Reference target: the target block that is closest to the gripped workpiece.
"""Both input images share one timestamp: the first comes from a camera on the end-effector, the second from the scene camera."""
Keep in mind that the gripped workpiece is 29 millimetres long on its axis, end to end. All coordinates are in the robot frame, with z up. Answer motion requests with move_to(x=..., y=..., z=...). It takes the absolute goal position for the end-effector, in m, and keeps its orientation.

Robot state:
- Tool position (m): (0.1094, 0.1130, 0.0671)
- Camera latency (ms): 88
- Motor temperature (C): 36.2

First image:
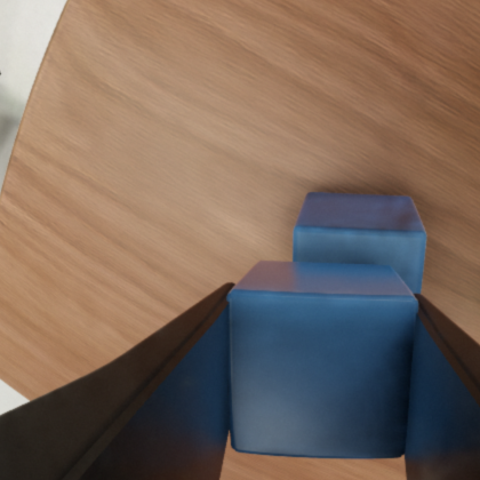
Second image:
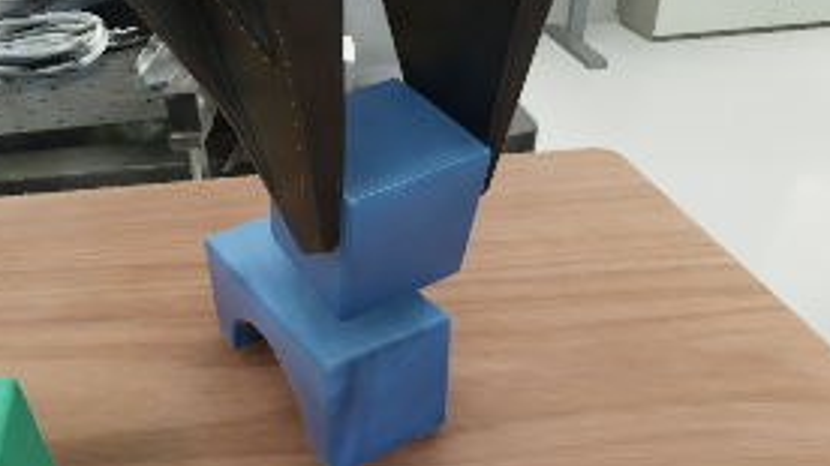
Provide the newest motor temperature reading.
36.2 C
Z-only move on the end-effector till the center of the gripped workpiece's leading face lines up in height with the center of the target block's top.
move_to(x=0.1094, y=0.1130, z=0.0607)
